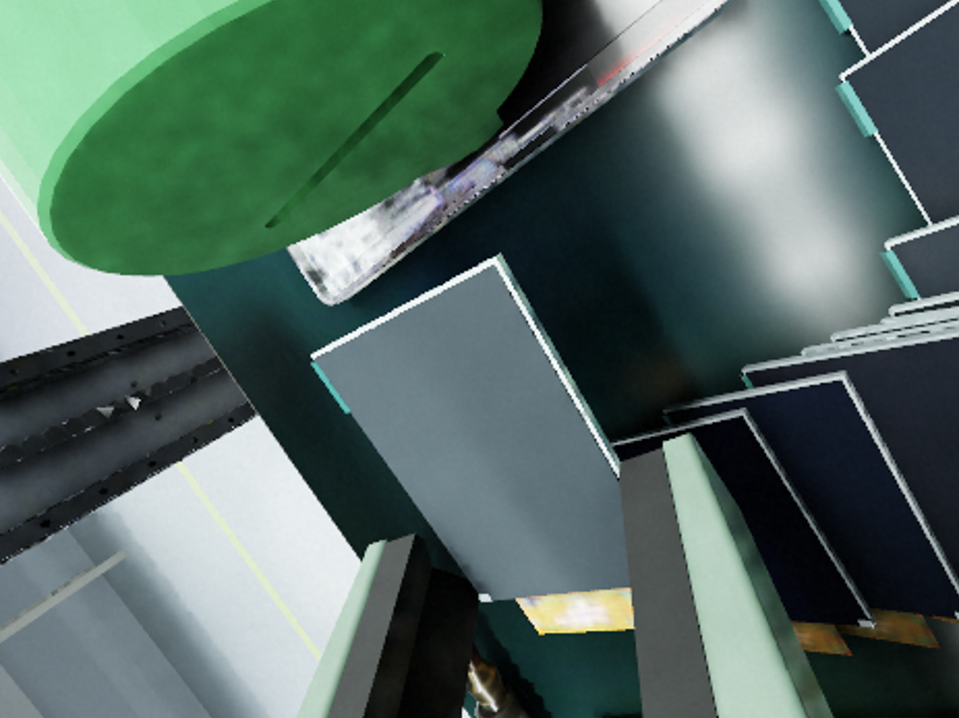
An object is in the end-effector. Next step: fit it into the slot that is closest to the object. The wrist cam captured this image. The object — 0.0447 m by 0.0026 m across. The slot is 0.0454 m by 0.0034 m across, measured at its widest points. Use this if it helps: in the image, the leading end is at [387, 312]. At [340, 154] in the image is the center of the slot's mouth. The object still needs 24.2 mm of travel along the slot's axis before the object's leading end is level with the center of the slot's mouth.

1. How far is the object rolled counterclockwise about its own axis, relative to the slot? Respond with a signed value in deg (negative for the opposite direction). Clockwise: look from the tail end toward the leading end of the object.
-1.3
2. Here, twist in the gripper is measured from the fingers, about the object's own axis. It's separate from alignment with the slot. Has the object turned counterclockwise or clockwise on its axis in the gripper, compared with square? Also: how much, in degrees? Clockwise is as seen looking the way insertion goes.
Counterclockwise, 8.3 deg
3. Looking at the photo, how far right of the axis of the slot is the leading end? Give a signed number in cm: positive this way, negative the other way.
-0.7
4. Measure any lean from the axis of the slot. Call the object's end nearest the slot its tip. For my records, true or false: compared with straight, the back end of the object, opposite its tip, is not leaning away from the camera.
False
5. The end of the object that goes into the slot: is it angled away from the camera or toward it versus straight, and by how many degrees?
Toward the camera, 6.3°
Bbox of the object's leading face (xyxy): [307, 252, 495, 357]
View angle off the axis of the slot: 69.7 deg
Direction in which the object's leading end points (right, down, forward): [-0.50, -0.84, -0.21]
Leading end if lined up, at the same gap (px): [425, 289]
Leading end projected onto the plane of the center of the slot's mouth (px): [302, 179]
